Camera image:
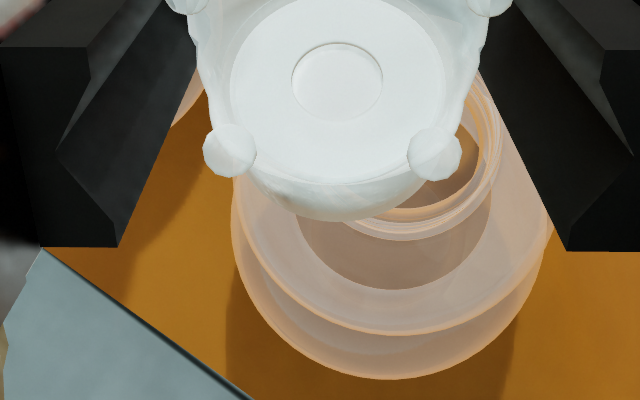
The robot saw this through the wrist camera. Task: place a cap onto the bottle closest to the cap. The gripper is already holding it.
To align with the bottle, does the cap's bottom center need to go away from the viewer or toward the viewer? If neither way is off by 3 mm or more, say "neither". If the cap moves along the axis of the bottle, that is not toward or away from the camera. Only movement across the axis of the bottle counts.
neither
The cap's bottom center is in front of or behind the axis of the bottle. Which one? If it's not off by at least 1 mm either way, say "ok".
in front
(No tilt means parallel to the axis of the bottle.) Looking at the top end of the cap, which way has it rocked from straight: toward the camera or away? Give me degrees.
Away from the camera, 10.0°
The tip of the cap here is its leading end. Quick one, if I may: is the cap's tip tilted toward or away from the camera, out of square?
Toward
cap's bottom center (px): [338, 121]
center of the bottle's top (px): [402, 122]
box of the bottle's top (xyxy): [304, 32, 501, 218]
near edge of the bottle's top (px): [399, 219]
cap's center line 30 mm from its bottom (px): [335, 26]
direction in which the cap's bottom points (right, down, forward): [0.04, 0.36, 0.93]
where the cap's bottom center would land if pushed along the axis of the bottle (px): [339, 129]
